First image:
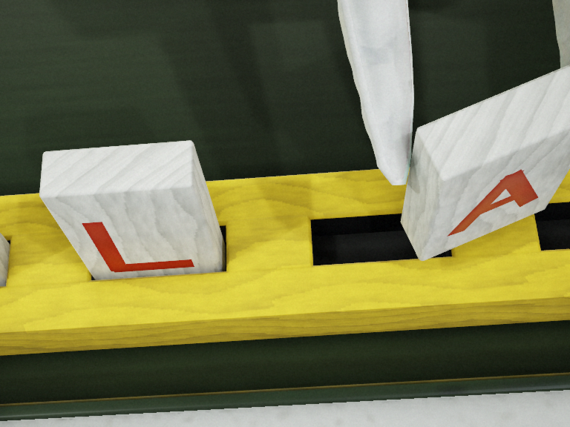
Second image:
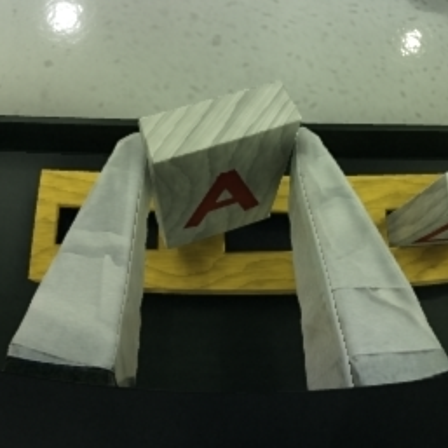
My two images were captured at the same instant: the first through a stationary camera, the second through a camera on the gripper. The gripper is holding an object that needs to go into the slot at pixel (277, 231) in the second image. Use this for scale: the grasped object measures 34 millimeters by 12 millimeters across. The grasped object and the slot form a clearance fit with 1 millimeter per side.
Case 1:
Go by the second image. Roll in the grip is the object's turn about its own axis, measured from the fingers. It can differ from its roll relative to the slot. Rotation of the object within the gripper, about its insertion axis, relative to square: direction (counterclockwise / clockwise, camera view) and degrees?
counterclockwise, 20°
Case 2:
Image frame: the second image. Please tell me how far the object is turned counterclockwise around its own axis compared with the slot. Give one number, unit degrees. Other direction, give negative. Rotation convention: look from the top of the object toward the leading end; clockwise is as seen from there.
20
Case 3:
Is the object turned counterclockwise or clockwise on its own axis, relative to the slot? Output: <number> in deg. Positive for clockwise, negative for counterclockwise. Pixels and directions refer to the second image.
-20
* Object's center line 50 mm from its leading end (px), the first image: (505, 132)
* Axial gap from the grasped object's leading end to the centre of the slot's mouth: 12.4 mm
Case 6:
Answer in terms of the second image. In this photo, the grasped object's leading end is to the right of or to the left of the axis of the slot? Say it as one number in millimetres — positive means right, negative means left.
-22.2
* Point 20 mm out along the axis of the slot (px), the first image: (381, 200)
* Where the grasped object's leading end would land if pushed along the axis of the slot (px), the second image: (212, 226)
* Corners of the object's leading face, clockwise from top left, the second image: (155, 216), (256, 185), (270, 217), (166, 250)
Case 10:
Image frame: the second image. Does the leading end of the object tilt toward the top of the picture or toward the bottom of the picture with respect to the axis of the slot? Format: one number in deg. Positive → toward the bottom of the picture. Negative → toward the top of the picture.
8
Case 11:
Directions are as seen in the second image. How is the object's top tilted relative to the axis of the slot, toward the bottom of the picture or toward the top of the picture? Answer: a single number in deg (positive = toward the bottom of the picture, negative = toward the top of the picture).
-8
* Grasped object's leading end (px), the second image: (213, 217)
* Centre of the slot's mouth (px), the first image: (380, 235)
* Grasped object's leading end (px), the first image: (472, 214)
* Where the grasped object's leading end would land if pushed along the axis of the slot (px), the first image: (467, 236)
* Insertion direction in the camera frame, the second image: [0.00, 0.46, 0.89]
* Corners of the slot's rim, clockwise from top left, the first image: (308, 216), (447, 206), (454, 256), (311, 265)
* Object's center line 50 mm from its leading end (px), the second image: (220, 133)
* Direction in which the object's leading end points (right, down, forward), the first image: [0.07, 0.32, 0.95]
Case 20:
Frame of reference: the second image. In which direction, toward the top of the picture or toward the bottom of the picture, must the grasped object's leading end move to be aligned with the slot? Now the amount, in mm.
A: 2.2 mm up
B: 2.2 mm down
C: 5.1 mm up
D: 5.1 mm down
B
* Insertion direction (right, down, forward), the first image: [0.07, 0.45, 0.89]
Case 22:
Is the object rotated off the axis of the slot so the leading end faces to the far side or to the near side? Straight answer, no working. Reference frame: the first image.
Far side
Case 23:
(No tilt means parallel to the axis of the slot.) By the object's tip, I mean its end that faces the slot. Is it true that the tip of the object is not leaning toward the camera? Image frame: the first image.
Yes
